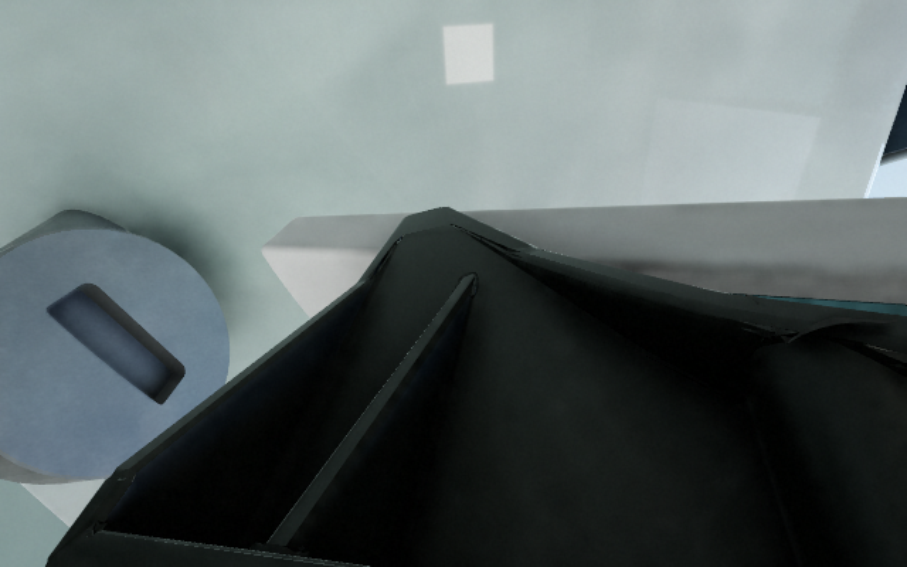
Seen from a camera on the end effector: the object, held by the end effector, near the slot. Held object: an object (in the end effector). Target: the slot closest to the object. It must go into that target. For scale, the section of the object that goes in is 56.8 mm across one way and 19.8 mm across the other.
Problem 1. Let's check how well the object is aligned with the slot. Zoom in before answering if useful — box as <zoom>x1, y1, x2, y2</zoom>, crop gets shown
<zoom>0, 0, 540, 540</zoom>
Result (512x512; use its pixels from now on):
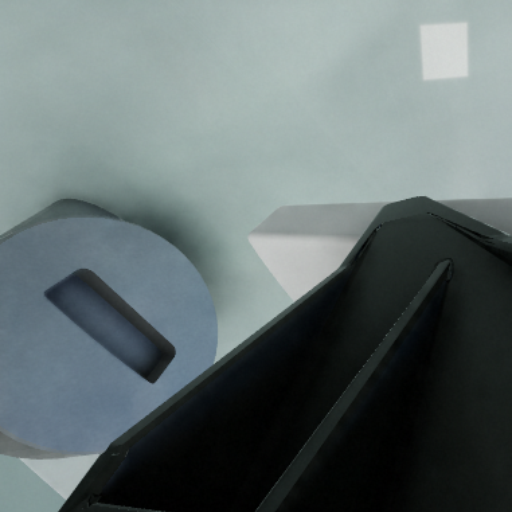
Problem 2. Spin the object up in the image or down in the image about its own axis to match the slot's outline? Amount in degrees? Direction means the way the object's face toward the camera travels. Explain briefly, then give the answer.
Across its leading end, its midline runs from [286, 295] to [316, 260]
Matched to the slot, that would run from [285, 293] to [317, 261]
So it's rolled about 5° down in the image
Final answer: up, 5°
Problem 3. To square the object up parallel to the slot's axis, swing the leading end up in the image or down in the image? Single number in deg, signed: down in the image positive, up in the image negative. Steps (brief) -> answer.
Leading end at [302, 277]
10 mm back along its center line: [321, 279]
If it were straight, that would be at [324, 271]
The difference has a component of 7.1 px down in the image
At about 2.78 px/mm, that's 7.1 / 2.78 = 2.6 mm
Its tail end leans asin(2.6 / 10) = 15° that way, so its leading end points up in the image
Final answer: 15
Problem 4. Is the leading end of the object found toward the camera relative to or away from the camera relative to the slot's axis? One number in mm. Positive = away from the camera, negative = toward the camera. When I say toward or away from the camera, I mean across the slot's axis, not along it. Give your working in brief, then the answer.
Leading end at [302, 277], slot at [119, 327]
Gap along the axis ≈ 97.2 mm
Pushed straight in, it lands at [129, 326]
Its miss has a component of 9.9 px away from the camera
Scale that way ≈ 2.38 px/mm
Offset = 9.9 / 2.38 = 4.2 mm
Final answer: 4.2
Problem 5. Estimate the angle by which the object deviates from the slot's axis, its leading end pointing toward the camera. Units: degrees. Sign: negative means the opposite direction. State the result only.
-15
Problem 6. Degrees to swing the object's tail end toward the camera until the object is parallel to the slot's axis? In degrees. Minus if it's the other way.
-15
